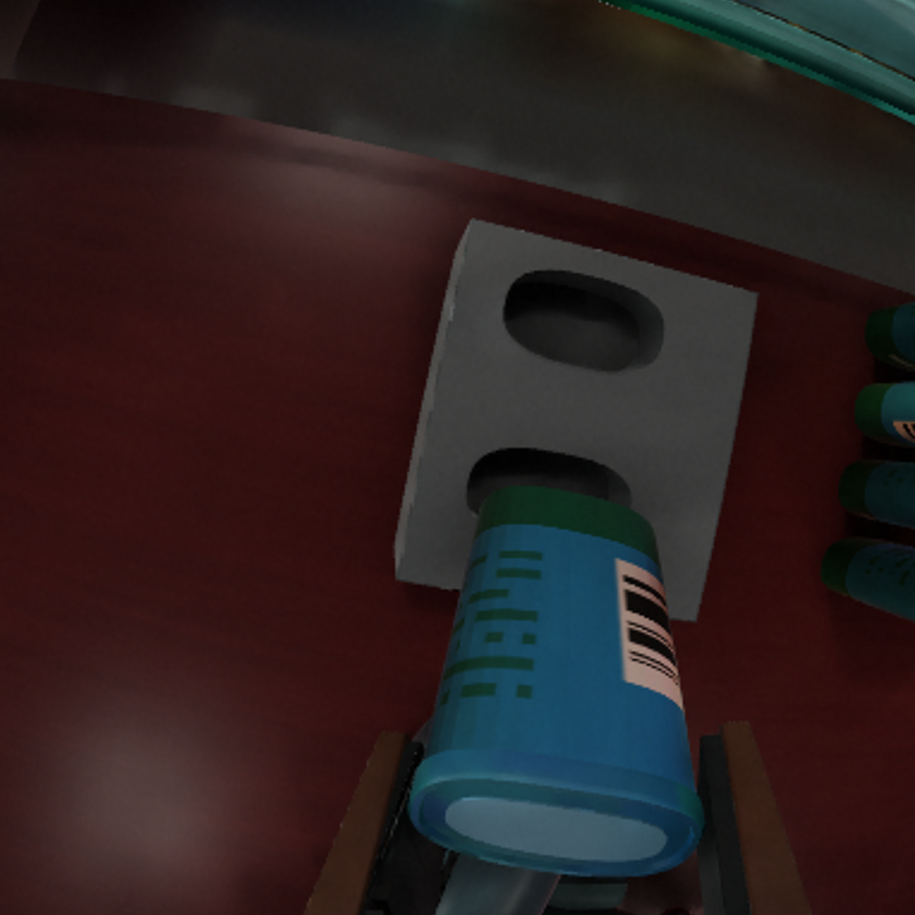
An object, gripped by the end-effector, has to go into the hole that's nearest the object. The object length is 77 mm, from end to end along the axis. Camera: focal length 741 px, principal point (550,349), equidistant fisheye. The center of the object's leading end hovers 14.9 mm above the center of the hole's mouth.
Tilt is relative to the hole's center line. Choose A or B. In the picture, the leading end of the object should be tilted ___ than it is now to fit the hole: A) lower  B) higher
A
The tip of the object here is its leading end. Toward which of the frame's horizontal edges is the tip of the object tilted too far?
Toward the top edge
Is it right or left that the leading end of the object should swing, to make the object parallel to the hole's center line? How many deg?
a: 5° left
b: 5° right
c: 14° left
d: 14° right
c
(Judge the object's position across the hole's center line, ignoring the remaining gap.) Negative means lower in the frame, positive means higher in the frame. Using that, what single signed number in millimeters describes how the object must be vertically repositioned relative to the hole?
+5.9 mm
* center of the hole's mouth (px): (550,498)
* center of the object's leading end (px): (566,534)
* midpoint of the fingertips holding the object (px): (567,790)
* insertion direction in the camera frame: [-0.22, 0.07, 0.97]
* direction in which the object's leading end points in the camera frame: [0.03, -0.31, 0.95]
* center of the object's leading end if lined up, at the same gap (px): (565,507)
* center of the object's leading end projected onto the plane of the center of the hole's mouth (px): (551,523)
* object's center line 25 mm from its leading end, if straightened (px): (599,557)
